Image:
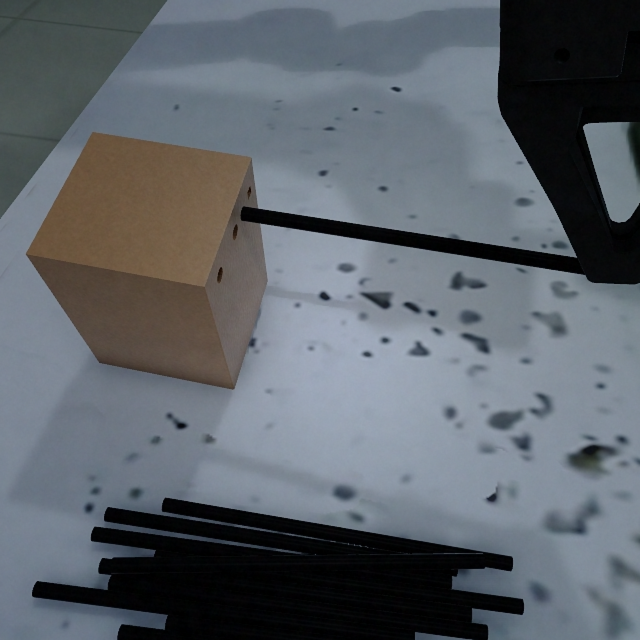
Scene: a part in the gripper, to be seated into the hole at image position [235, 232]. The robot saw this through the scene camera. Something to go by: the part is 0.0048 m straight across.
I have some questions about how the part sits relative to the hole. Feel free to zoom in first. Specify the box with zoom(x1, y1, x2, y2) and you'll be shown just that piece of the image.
zoom(190, 130, 340, 280)
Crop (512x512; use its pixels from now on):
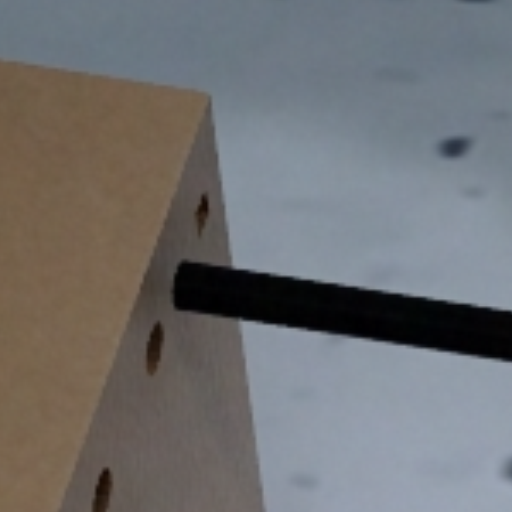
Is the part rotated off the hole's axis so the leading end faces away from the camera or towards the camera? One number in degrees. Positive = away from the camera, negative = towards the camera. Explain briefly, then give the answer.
Leading end at (180, 285)
20 mm back along its center line: (379, 316)
If it were straight, that would be at (381, 319)
The difference has a component of 2.0 px towards the camera
At about 1.7 px/mm, that's 2.0 / 1.7 = 1.2 mm
Its back end leans asin(1.2 / 20) = 3° that way, so its leading end points away from the camera
Final answer: 3
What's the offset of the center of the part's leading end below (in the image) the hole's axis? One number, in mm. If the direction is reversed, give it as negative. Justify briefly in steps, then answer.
Leading end at (180, 285), hole at (154, 349)
Gap along the axis ≈ 2.1 mm
Pushed straight in, it lands at (159, 281)
Its miss has a component of 67.5 px up in the image
Scale that way ≈ 10.33 px/mm
Offset = 67.5 / 10.33 = 6.5 mm
Final answer: -6.5
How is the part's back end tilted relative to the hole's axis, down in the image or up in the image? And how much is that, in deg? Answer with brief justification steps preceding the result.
Leading end at (180, 285)
20 mm back along its center line: (379, 316)
If it were straight, that would be at (381, 319)
The difference has a component of 2.3 px up in the image
At about 10.56 px/mm, that's 2.3 / 10.56 = 0.2 mm
Its back end leans asin(0.2 / 20) = 1° that way, so its leading end points down in the image
Final answer: up, 1°
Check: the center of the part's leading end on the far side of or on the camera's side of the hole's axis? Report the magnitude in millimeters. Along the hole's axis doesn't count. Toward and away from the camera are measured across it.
camera's side, 1.9 mm
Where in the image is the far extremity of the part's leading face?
(188, 286)
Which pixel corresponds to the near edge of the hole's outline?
(147, 348)
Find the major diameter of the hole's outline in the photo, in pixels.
56 px
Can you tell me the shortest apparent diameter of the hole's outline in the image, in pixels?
15 px
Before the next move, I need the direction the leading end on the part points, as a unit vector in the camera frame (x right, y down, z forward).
[-0.97, -0.18, 0.17]
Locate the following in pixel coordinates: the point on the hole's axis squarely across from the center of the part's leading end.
(175, 352)
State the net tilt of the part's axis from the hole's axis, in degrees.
3°
